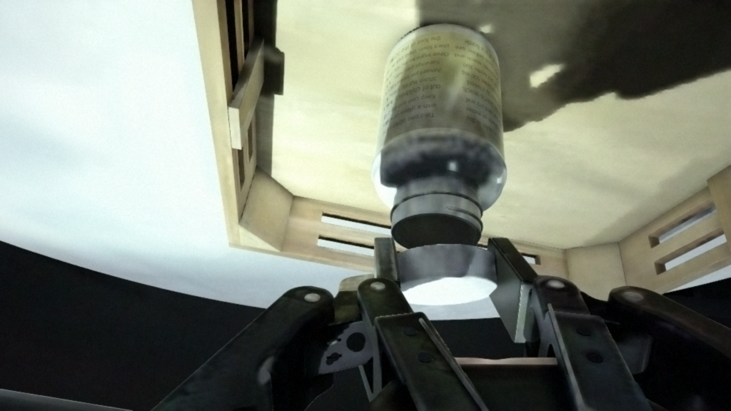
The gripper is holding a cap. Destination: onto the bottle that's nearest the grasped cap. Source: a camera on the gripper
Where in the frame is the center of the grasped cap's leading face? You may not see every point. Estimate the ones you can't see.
(440, 262)

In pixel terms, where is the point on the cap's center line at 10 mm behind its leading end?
(442, 288)

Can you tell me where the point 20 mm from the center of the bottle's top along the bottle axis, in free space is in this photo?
(433, 283)

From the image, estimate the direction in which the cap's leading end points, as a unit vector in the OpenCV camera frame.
[0.00, -0.90, 0.44]

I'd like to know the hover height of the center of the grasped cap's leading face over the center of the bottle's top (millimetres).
12 mm

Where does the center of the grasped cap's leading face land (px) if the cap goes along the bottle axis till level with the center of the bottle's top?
(441, 235)

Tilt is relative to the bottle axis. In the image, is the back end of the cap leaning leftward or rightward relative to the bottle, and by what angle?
Rightward, 6°

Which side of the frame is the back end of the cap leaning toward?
Right

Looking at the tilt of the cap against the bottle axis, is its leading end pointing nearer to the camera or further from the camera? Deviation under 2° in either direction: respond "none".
Nearer

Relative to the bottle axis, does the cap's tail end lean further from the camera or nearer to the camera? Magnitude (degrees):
Further, 6°

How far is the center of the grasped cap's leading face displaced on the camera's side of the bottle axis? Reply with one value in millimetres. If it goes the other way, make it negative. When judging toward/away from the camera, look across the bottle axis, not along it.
0

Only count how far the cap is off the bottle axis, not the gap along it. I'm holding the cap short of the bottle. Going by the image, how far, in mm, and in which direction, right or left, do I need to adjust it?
2 mm, left

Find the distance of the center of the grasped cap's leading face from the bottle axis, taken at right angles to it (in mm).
2 mm
